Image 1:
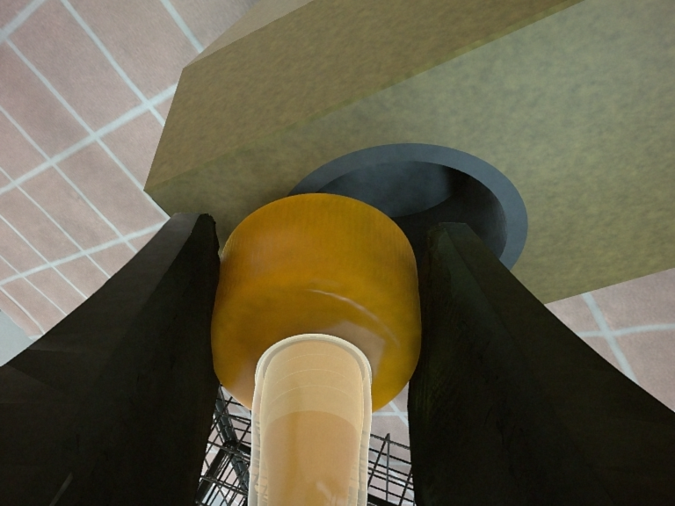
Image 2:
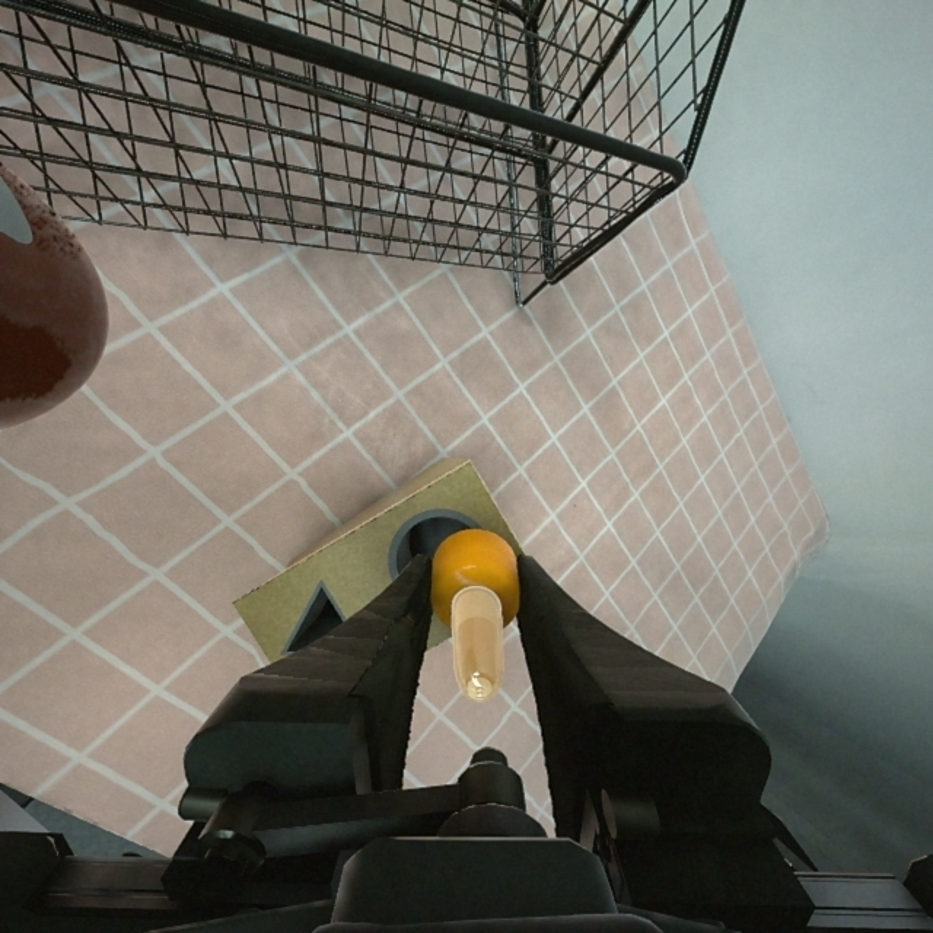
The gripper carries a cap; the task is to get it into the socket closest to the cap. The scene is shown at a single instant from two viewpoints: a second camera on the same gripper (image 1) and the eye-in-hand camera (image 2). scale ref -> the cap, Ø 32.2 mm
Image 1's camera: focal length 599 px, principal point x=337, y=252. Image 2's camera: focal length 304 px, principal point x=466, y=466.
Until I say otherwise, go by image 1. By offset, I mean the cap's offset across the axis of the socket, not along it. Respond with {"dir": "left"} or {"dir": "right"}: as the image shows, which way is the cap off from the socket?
{"dir": "left"}
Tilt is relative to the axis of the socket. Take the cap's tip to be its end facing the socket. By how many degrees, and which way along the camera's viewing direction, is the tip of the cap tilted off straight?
13° away from the camera
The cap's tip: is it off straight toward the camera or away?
Away, by 13°.
